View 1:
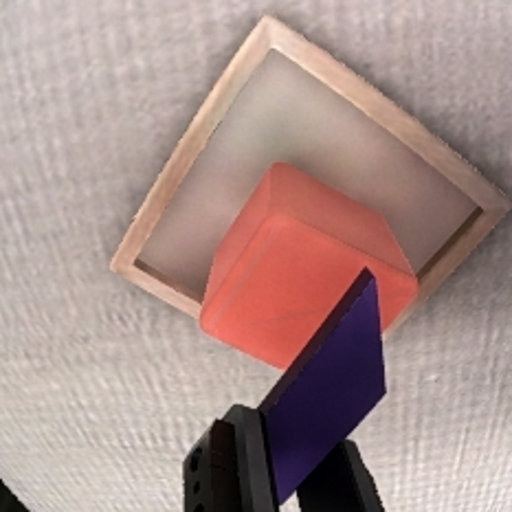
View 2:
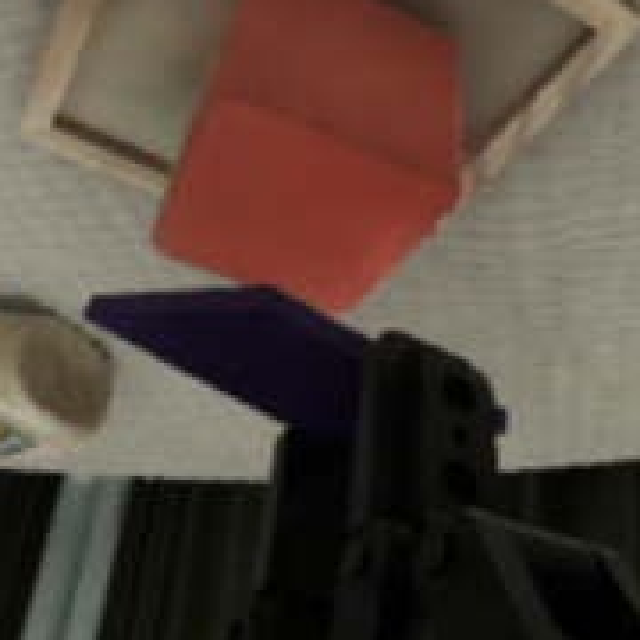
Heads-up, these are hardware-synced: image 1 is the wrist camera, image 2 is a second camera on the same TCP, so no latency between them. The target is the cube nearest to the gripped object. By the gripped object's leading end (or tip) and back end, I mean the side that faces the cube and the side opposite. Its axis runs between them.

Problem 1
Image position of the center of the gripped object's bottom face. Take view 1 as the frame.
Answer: (314, 399)
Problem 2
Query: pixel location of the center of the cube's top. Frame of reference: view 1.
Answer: (306, 312)
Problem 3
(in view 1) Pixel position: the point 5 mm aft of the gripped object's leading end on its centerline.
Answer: (319, 412)
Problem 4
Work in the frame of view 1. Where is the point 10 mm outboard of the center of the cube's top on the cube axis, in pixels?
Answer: (308, 332)
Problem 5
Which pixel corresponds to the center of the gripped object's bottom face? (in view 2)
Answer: (299, 356)
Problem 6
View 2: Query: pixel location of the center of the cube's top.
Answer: (289, 227)
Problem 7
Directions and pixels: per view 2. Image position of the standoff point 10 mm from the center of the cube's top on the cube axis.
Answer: (283, 265)
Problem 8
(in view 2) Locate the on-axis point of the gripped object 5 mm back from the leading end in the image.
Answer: (293, 377)
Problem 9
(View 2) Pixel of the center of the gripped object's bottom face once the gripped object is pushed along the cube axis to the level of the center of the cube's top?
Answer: (315, 224)
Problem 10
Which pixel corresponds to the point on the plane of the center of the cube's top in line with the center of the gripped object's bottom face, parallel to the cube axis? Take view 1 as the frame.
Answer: (309, 327)
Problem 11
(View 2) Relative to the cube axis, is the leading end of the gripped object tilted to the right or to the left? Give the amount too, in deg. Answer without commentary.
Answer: Right, 6.5°
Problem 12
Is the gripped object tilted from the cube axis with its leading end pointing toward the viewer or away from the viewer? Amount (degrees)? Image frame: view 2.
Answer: Away, 10.2°
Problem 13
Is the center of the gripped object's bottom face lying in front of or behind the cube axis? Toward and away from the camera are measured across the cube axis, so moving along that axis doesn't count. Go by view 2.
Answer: In front
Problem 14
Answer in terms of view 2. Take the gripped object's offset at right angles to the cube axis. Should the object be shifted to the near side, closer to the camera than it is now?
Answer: No
